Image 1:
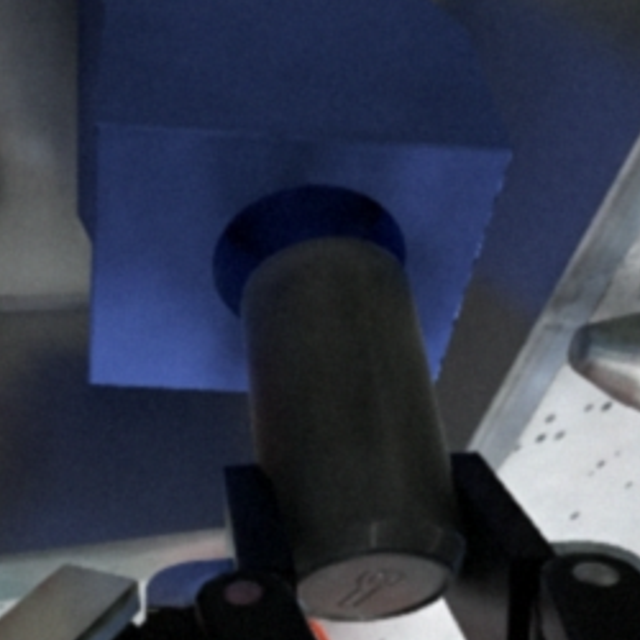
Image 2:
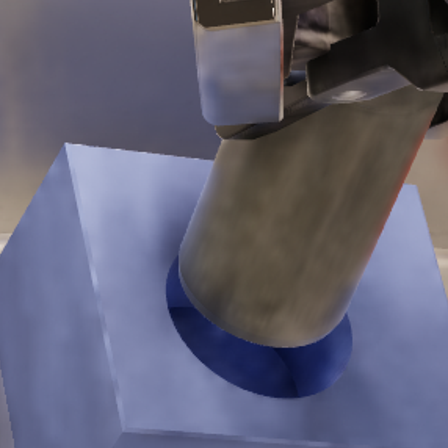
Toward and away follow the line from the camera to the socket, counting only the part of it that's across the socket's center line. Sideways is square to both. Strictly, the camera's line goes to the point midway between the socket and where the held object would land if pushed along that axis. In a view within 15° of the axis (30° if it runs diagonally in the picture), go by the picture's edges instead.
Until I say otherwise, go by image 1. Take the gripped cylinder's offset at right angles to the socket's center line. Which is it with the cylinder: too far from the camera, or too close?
Too far from the camera, 1.7 mm.
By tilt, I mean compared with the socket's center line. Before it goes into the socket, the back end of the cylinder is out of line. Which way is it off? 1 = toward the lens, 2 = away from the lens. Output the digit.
2
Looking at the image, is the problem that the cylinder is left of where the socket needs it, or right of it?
It's right of it.
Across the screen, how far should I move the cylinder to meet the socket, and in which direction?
1.9 mm to the left
